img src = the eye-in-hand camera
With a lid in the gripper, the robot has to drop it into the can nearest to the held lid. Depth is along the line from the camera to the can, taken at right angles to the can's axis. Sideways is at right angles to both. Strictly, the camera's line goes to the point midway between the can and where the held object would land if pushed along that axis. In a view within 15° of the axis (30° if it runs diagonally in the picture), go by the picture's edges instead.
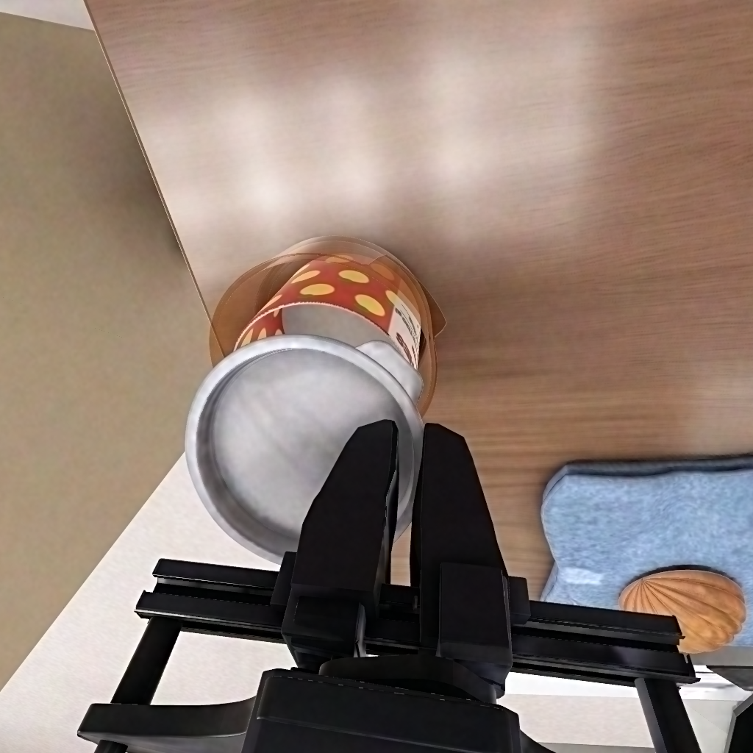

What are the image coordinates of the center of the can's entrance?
(320, 390)
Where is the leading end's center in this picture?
(311, 448)
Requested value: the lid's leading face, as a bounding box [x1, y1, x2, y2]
[214, 345, 414, 541]
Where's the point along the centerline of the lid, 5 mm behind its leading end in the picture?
(307, 455)
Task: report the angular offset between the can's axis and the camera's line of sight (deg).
35°
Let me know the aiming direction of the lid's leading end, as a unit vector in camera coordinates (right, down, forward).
[0.12, -0.22, 0.97]
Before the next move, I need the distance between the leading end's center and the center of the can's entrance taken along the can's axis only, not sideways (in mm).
24.3 mm
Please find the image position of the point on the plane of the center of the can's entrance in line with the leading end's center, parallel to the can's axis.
(330, 401)
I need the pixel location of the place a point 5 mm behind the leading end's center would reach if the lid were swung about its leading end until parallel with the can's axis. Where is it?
(307, 460)
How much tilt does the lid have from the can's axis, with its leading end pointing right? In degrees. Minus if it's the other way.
+7
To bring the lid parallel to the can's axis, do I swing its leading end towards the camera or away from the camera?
Towards
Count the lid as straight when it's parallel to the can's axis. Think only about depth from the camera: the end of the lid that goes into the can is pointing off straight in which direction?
Away from the camera
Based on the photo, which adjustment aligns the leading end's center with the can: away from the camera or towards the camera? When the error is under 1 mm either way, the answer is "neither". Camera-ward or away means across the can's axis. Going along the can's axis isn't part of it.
Towards
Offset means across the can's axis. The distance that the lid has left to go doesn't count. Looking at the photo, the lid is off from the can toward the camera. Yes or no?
No
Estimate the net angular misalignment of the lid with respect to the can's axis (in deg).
18°
